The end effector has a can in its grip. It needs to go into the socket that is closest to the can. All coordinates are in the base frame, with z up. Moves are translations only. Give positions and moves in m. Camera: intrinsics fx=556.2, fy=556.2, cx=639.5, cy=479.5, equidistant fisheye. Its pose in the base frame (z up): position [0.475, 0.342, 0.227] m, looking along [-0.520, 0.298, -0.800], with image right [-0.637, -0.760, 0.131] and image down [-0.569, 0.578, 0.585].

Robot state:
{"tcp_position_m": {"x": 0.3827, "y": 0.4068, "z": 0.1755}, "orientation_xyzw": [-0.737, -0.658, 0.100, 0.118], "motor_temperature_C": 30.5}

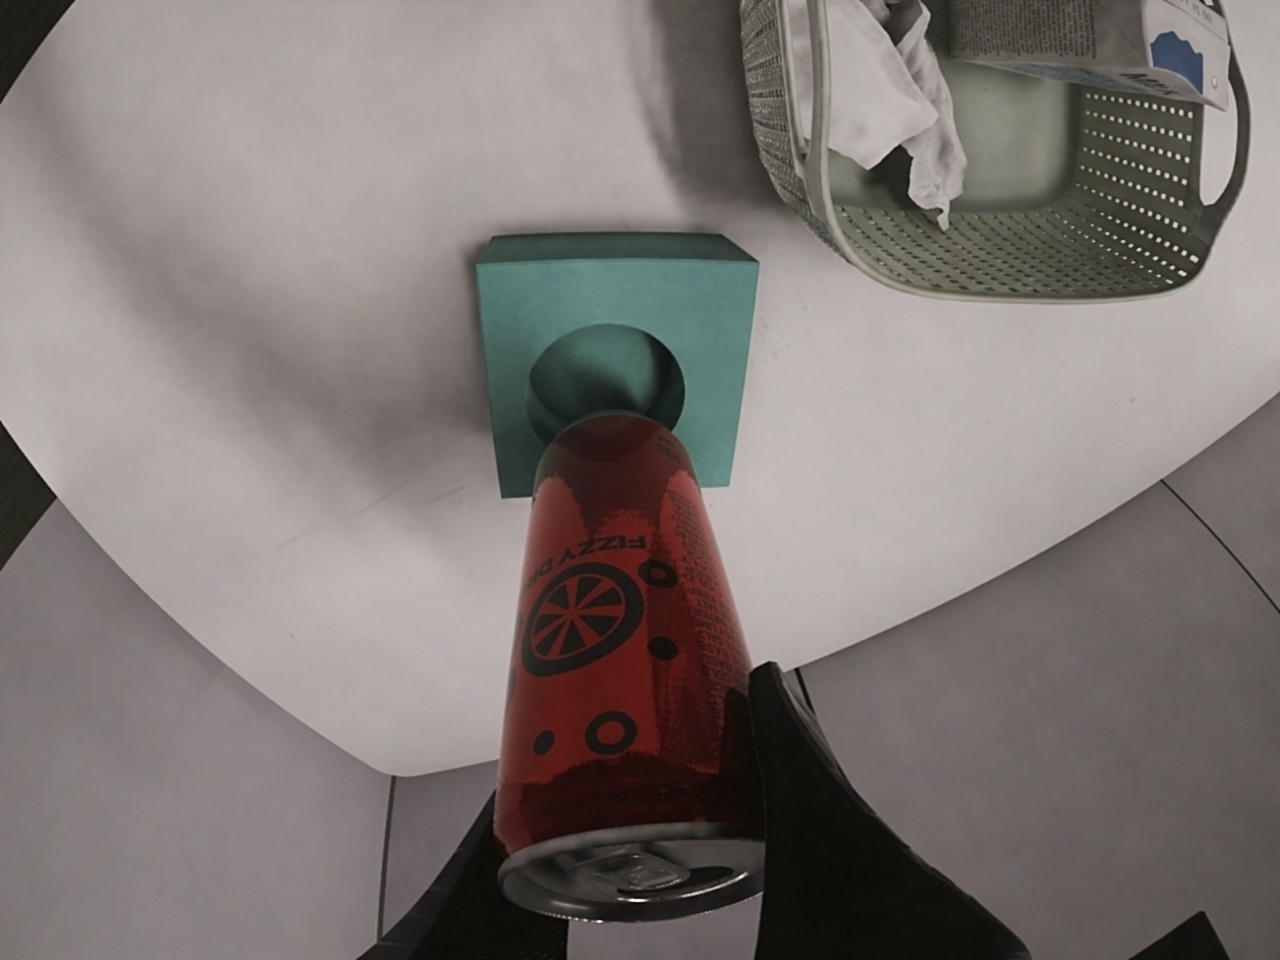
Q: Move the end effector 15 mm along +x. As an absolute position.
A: {"x": 0.3977, "y": 0.4068, "z": 0.1755}
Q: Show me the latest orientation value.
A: [-0.737, -0.658, 0.100, 0.118]
